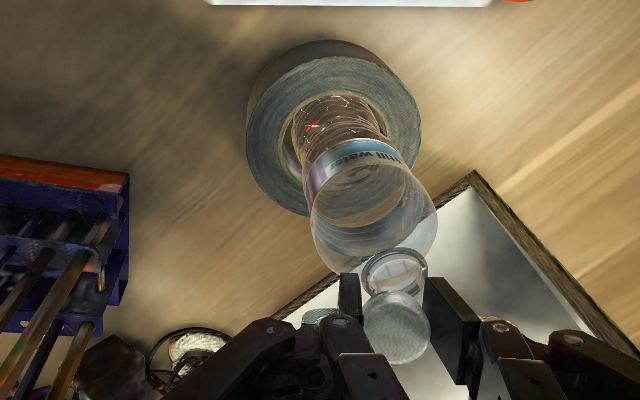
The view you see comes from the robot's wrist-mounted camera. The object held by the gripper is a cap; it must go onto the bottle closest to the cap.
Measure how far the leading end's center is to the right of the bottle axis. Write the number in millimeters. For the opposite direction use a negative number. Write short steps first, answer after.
Leading end at x=391, y=321, bottle at x=401, y=291
Gap along the axis ≈ 14.8 mm
Pushed straight on, it lands at x=381, y=293
Its miss has a component of 19.0 px left
Scale that way ≈ 2.42 px/mm
Offset = 19.0 / 2.42 = 7.9 mm
=> -7.9
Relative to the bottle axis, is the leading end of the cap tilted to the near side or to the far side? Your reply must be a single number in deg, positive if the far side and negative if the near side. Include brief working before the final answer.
If it were straight, the cap would be seen about 51° from end-on
It's seen about 32° from end-on
Its tail end leans 51 - 32 = 19° to the near side, so its leading end points to the far side
=> 19
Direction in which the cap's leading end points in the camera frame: [-0.02, -0.25, 0.97]
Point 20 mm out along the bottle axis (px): x=416, y=329
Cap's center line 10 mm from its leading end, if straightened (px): x=398, y=342
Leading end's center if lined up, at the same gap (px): x=411, y=318
